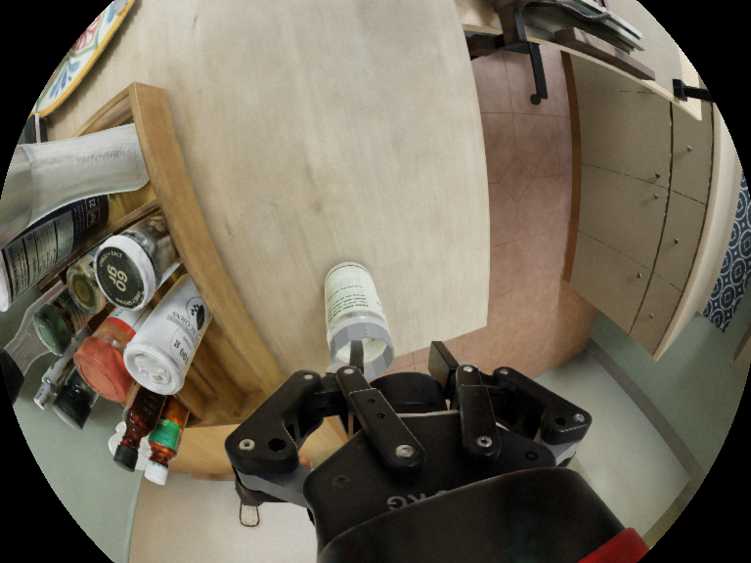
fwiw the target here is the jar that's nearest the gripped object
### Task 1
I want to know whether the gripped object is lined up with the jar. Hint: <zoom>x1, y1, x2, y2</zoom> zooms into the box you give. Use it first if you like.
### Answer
<zoom>320, 280, 520, 480</zoom>
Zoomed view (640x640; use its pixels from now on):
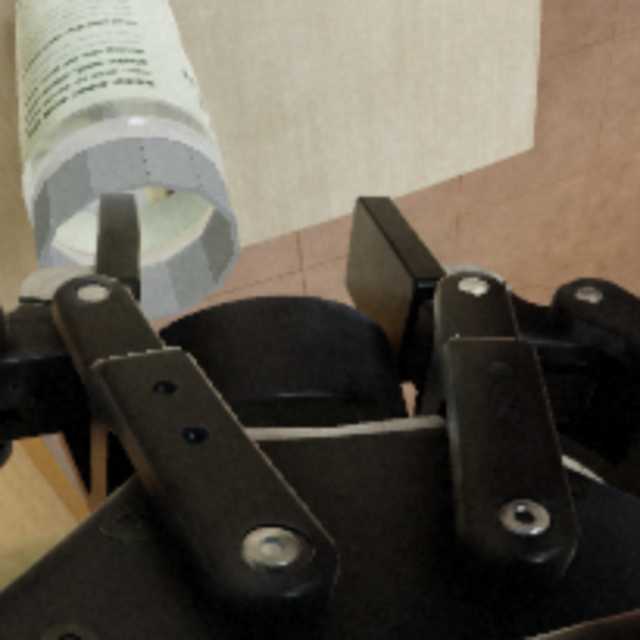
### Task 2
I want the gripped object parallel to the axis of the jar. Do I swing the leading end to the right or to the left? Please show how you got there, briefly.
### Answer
Leading end at [258, 379]
10 mm back along its center line: [265, 425]
If it were straight, that would be at [273, 423]
The difference has a component of 8.6 px to the left
At about 5.85 px/mm, that's 8.6 / 5.85 = 1.5 mm
Its tail end leans asin(1.5 / 10) = 9° that way, so its leading end points to the right
So: left
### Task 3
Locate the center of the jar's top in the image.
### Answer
[141, 258]
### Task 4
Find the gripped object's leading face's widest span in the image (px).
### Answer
271 px
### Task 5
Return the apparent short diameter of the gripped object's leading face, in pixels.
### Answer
147 px
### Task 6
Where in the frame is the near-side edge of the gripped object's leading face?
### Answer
[241, 297]
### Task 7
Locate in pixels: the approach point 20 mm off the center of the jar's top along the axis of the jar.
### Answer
[158, 331]
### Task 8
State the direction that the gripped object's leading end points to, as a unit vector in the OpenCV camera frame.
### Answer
[-0.05, -0.51, 0.86]
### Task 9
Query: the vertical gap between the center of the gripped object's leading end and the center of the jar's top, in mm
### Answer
36.4 mm
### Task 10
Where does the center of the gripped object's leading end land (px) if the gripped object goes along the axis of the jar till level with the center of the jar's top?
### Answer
[213, 241]
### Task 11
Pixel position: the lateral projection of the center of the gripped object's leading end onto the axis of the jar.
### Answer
[175, 400]
